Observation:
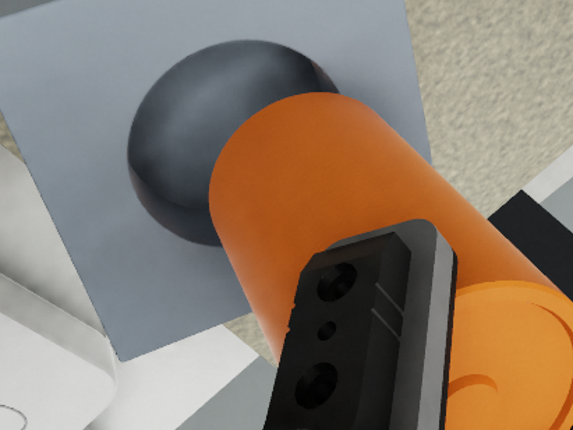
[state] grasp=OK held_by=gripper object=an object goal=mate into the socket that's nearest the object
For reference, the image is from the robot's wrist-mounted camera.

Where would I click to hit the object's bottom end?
[306, 185]
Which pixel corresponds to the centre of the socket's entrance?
[242, 149]
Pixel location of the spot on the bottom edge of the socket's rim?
[246, 246]
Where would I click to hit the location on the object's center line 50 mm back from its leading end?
[389, 302]
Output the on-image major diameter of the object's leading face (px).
200 px
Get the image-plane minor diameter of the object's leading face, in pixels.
168 px
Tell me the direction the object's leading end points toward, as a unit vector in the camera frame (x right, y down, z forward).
[-0.33, -0.45, 0.83]
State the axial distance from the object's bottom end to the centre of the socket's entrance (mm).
2.5 mm
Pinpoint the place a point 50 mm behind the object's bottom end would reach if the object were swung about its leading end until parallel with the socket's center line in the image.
[384, 302]
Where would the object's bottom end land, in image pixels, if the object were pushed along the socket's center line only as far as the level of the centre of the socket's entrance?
[303, 180]
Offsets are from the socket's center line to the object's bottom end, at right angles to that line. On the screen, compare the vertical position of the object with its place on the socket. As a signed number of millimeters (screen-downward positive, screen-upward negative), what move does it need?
-10.6 mm
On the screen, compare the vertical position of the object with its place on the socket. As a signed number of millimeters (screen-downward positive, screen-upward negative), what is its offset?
+10.6 mm
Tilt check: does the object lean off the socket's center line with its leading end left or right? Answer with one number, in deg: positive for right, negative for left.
-1
